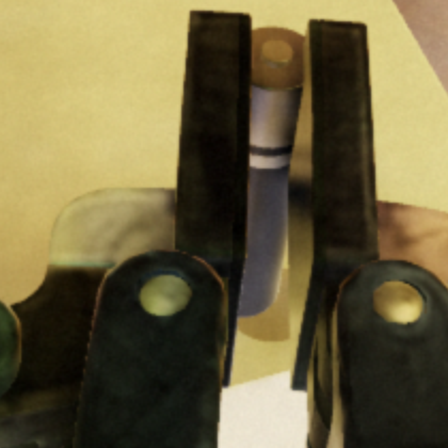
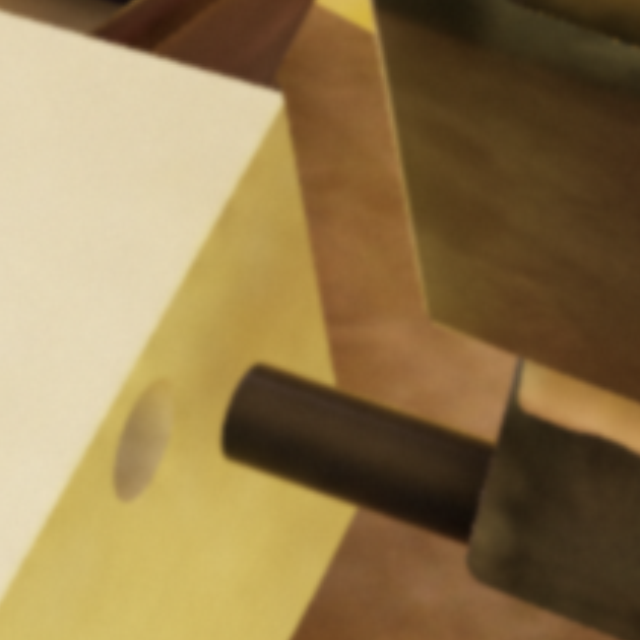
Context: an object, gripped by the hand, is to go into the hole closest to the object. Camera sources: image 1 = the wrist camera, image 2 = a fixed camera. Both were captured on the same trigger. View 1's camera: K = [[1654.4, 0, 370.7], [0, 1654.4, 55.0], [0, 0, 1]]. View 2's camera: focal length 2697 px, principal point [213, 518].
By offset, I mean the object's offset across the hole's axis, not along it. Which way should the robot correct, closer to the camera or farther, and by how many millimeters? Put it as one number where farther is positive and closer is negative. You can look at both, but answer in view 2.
-1.4 mm
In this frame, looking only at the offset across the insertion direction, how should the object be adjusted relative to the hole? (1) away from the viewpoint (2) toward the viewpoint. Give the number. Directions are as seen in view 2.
2
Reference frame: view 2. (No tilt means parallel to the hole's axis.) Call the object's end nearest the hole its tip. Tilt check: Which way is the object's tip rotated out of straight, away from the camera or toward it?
The tip is rotated 2° toward the camera.
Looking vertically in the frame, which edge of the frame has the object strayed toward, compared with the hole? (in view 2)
The top edge
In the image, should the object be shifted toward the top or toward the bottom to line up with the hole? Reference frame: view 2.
Toward the bottom
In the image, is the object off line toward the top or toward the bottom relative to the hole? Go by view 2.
Toward the top
